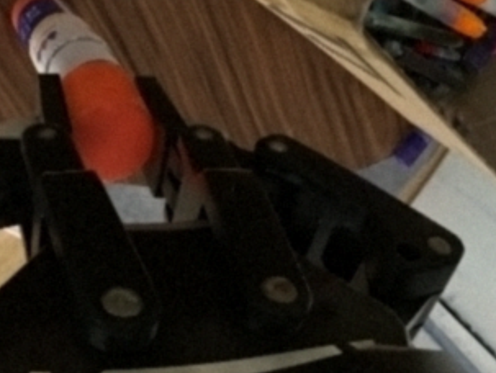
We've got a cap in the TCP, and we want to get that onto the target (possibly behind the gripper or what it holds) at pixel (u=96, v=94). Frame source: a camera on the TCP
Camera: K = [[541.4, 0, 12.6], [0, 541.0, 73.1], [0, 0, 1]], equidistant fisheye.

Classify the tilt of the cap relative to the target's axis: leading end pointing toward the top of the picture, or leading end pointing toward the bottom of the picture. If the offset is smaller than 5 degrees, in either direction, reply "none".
none
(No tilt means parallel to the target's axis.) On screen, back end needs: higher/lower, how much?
Higher, 3°
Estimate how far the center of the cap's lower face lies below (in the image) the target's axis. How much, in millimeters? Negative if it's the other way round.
0.5
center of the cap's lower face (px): (95, 100)
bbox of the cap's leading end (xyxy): [52, 61, 136, 137]
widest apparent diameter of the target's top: 74 px
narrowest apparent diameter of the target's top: 64 px
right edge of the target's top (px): (131, 91)
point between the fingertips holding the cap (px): (94, 102)
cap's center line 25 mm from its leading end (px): (110, 143)
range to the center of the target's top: 17.4 cm
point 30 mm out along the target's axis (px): (127, 137)
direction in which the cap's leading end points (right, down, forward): [-0.04, -0.42, 0.91]
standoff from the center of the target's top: 3.8 mm
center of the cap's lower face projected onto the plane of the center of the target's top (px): (91, 96)
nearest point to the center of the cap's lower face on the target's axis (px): (100, 99)
